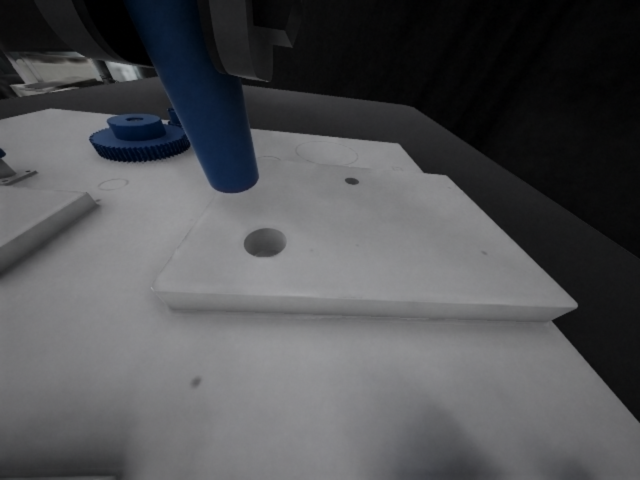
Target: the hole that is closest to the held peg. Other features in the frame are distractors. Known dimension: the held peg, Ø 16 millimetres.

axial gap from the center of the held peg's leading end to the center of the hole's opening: 24.8 mm
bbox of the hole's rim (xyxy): [244, 227, 286, 257]
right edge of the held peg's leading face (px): [259, 174]
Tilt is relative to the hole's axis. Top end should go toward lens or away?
away
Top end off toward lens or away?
toward
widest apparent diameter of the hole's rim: 43 px
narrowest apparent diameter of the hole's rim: 29 px
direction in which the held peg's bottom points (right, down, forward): [-0.10, 0.54, 0.84]
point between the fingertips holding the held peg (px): [181, 14]
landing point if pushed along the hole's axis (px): [246, 232]
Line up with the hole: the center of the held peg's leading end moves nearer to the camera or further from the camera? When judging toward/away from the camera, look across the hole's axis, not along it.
nearer
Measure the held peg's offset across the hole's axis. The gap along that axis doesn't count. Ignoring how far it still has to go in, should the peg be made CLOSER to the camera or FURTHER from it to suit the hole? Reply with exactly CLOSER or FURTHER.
CLOSER
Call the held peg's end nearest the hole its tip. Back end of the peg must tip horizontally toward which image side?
Right
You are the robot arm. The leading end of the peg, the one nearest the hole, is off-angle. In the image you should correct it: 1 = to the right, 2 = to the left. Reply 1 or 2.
2
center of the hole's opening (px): [265, 241]
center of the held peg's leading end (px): [234, 177]
